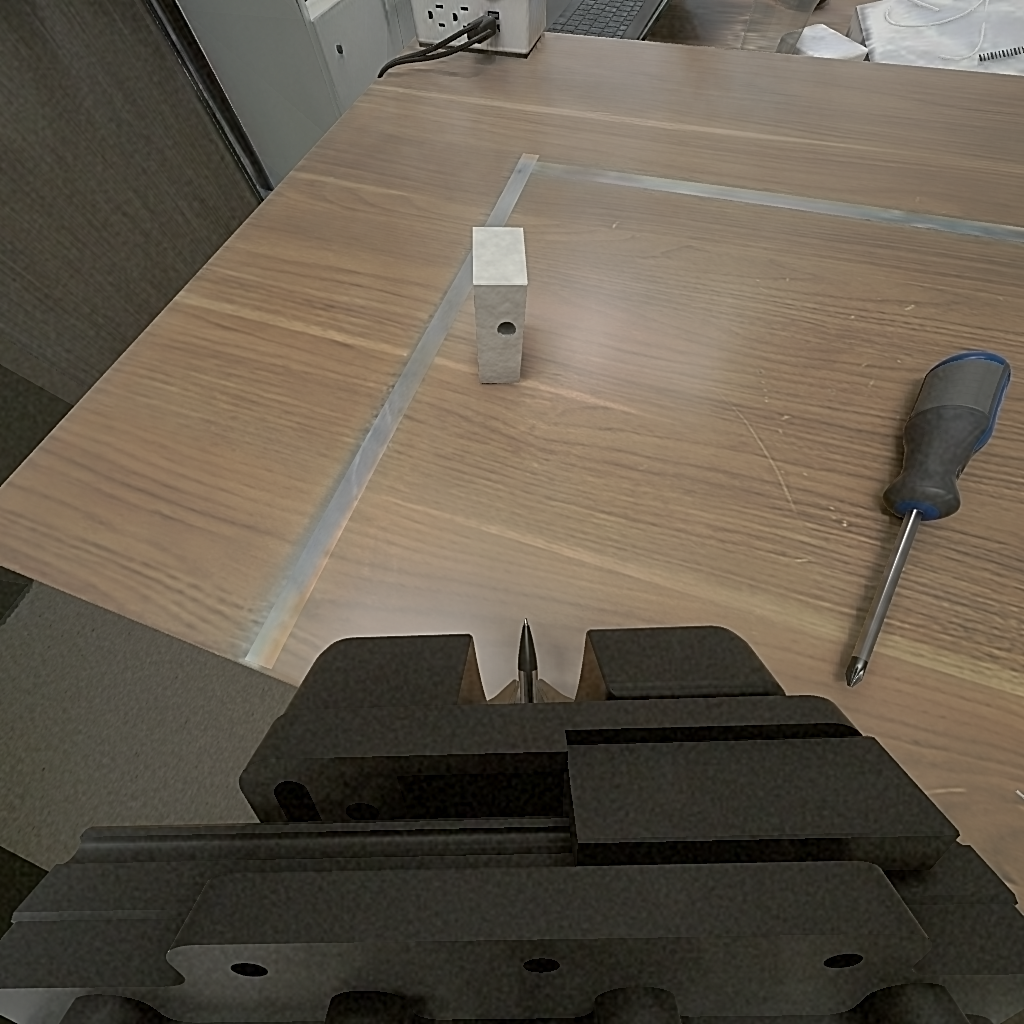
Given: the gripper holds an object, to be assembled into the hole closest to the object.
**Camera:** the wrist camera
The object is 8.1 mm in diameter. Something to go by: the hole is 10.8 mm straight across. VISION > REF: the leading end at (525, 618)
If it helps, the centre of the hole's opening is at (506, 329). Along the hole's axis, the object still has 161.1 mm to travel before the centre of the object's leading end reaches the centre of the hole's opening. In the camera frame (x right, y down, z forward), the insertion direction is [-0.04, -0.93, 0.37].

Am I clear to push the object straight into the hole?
No. Tilt the object's rear end 16 deg toward the camera, pivoting on its leading end. Move the object 1.9 mm left and 2.6 mm away from the camera. Then push it straight in.

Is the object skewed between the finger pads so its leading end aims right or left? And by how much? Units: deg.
0 deg

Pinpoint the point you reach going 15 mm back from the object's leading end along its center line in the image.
(527, 655)

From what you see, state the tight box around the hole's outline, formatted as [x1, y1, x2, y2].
[497, 321, 515, 337]

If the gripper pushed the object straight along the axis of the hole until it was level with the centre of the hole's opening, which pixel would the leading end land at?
(509, 325)

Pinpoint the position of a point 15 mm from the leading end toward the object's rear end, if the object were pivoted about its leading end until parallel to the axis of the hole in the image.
(527, 657)
